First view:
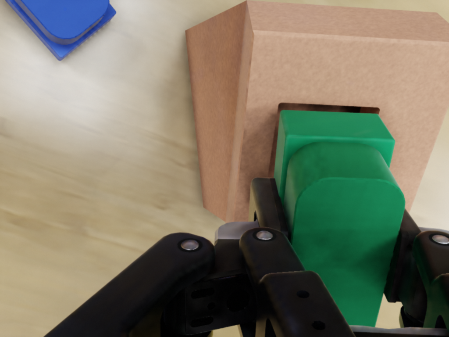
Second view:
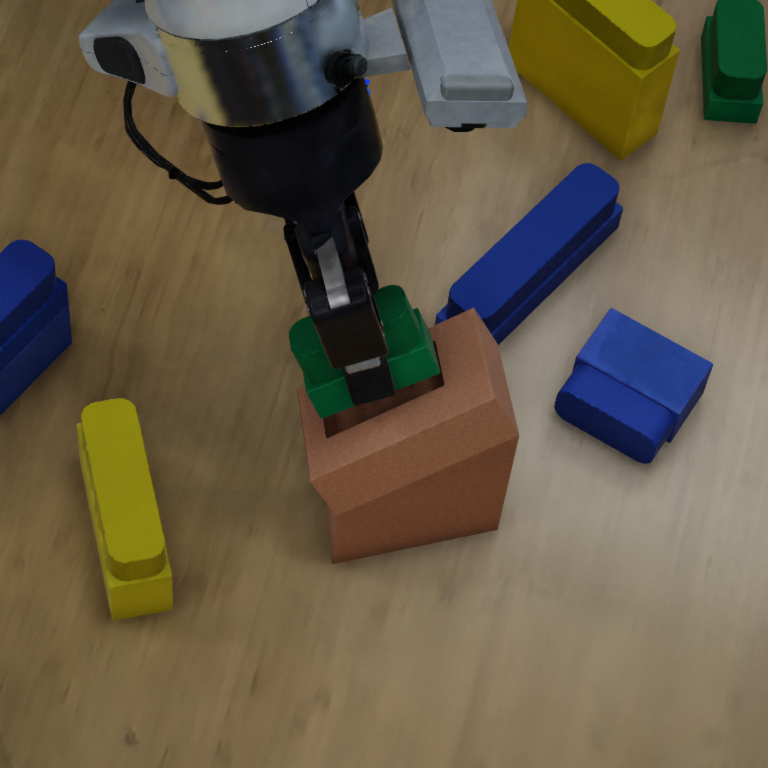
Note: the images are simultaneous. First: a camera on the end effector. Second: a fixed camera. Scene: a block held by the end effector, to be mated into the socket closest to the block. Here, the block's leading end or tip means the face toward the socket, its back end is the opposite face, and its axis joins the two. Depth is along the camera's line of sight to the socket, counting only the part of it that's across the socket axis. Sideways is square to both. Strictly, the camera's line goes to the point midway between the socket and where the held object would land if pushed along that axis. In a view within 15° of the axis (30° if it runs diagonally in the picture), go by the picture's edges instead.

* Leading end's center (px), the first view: (317, 196)
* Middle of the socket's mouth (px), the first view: (312, 185)
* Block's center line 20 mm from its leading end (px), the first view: (326, 231)
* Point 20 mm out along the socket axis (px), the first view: (322, 222)
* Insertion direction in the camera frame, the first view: [-0.03, -0.58, 0.82]
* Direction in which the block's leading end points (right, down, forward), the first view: [0.01, -0.48, 0.88]
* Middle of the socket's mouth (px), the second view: (380, 389)
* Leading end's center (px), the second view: (376, 376)
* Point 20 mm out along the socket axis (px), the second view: (362, 363)
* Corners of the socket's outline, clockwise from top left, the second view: (319, 392), (435, 339), (444, 385), (326, 438)
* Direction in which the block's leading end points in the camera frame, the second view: [0.35, 0.69, 0.63]
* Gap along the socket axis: 8.7 mm
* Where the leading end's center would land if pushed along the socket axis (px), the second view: (384, 387)
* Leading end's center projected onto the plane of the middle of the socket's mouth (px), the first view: (312, 181)
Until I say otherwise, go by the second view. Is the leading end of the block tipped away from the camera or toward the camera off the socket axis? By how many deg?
Toward, 1°
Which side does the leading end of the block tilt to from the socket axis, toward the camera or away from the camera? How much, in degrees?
Toward, 1°
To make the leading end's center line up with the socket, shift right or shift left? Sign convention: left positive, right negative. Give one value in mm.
1.8
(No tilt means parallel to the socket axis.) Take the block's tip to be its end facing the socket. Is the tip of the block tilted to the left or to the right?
The tip is tilted to the left.
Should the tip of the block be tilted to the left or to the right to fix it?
The tip should be tilted to the right.
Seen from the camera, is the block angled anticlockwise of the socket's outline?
Yes
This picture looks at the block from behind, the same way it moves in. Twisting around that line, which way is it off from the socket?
Counterclockwise.
